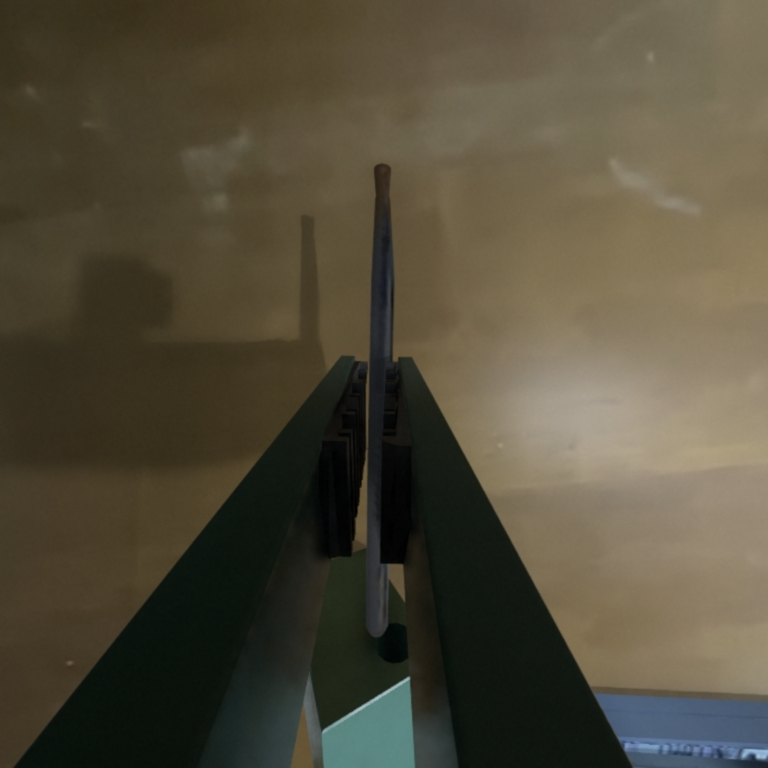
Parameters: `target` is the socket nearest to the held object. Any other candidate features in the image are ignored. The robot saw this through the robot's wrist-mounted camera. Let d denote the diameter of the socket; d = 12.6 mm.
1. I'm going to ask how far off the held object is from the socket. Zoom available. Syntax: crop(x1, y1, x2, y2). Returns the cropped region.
crop(280, 510, 450, 680)
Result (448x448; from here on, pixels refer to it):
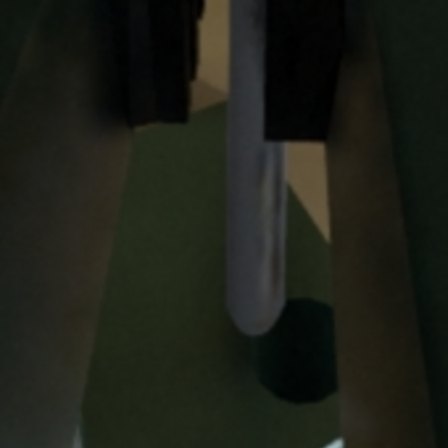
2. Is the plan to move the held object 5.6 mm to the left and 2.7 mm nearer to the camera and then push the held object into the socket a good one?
Not yet. That move goes the wrong way. Swing the held object's back end 3° to the left, pivoting on its leading end. Move the held object 5.6 mm to the right and 2.7 mm nearer to the camera. Then slide it straight in.
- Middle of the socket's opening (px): (302, 347)
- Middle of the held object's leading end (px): (254, 315)
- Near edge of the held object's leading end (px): (254, 341)
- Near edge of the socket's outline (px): (306, 404)
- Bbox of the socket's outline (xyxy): [250, 297, 354, 404]
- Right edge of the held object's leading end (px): (280, 314)
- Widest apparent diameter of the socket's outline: 108 px
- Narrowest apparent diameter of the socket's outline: 104 px
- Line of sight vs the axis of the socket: 43°
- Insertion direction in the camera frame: [0.04, 1.00, 0.07]
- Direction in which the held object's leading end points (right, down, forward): [-0.01, 1.00, 0.07]
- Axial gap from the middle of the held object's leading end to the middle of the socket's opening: 1.8 mm
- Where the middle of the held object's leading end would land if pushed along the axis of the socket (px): (255, 328)
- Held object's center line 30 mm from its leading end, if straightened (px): (243, 83)
